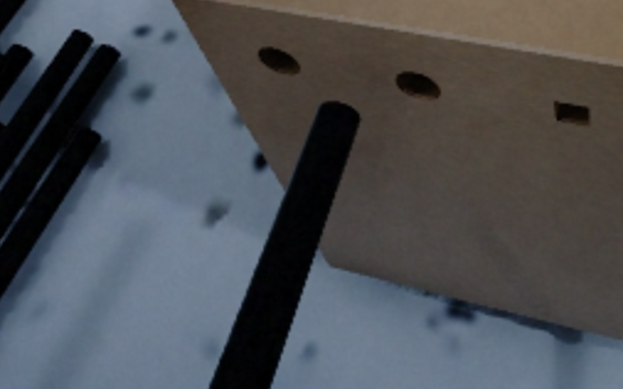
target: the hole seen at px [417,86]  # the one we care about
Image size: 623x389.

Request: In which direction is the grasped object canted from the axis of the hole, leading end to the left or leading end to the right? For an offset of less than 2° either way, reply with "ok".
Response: Left
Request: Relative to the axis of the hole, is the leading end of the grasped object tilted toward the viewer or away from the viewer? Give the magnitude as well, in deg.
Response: Away, 7°
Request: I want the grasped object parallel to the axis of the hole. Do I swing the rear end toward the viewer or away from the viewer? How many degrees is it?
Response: Away, 7°
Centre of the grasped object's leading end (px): [339, 115]
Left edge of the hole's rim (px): [395, 77]
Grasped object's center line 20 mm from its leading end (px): [271, 301]
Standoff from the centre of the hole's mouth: 6 mm
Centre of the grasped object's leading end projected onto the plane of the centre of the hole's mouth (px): [361, 68]
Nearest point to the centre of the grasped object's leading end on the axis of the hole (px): [398, 134]
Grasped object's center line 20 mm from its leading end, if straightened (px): [250, 304]
